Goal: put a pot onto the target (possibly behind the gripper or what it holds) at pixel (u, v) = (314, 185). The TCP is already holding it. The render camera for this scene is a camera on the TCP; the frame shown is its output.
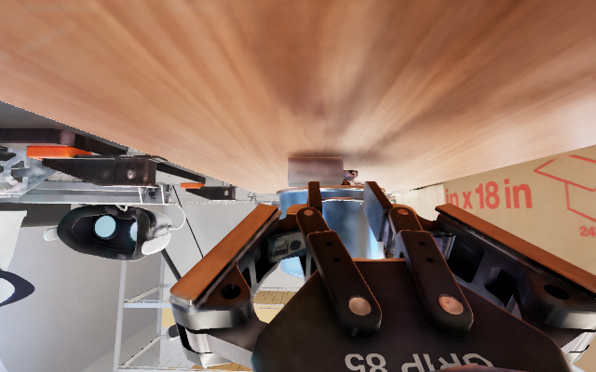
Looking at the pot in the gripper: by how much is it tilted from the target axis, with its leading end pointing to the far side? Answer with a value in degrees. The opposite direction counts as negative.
0

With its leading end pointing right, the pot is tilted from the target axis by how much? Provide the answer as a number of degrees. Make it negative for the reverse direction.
-1

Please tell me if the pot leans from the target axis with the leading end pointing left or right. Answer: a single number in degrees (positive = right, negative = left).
-1

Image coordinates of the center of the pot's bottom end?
(329, 191)

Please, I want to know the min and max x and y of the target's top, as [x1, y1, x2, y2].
[287, 183, 343, 187]

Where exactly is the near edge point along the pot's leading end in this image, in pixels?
(331, 185)

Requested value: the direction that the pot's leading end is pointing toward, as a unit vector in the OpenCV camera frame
[-0.01, -0.99, 0.12]

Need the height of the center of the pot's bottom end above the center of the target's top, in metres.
0.0052 m

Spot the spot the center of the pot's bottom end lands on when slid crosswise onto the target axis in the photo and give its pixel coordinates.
(314, 191)

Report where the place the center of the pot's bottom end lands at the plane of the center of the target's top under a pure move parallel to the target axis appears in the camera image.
(329, 185)
